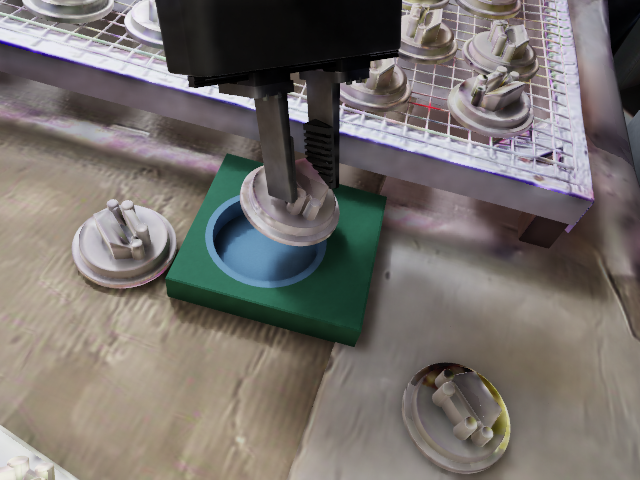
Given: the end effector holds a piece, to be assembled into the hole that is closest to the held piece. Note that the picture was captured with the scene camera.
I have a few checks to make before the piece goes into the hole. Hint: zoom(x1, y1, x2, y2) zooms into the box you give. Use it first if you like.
zoom(150, 110, 420, 380)
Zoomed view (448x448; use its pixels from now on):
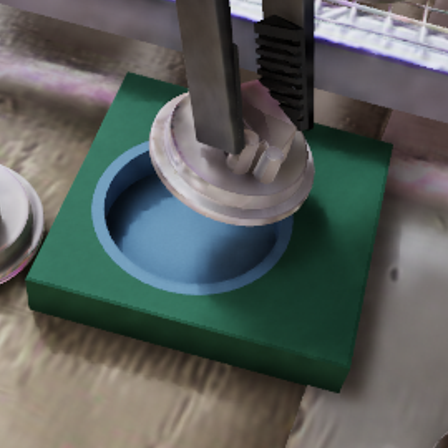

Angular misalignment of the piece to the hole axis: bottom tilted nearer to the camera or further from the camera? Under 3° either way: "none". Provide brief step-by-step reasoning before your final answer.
Bottom at (231, 158)
20 mm back along its center line: (246, 125)
If it were straight, that would be at (237, 124)
The difference has a component of 0.9 px further from the camera
At about 1.9 px/mm, that's 0.9 / 1.9 = 0.5 mm
Its upper end leans asin(0.5 / 20) = 1° that way, so its bottom points nearer to the camera
Answer: none

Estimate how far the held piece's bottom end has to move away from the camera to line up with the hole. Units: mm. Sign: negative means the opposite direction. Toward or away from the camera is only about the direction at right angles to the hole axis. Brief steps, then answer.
Bottom at (231, 158), hole at (194, 209)
Gap along the axis ≈ 23.4 mm
Pushed straight in, it lands at (225, 194)
Its miss has a component of 19.4 px further from the camera
Scale that way ≈ 1.89 px/mm
Offset = 19.4 / 1.89 = 10.3 mm
Answer: -10.3

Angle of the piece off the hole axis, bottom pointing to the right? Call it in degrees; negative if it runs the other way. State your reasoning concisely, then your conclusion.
Bottom at (231, 158)
20 mm back along its center line: (246, 125)
If it were straight, that would be at (237, 124)
The difference has a component of 8.8 px to the right
At about 2.62 px/mm, that's 8.8 / 2.62 = 3.4 mm
Its upper end leans asin(3.4 / 20) = 10° that way, so its bottom points to the left
Answer: -10

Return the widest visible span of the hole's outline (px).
178

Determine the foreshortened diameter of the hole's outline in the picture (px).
140

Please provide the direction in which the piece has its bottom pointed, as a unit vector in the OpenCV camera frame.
[-0.32, 0.59, 0.74]

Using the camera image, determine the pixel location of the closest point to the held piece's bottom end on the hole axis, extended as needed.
(199, 173)
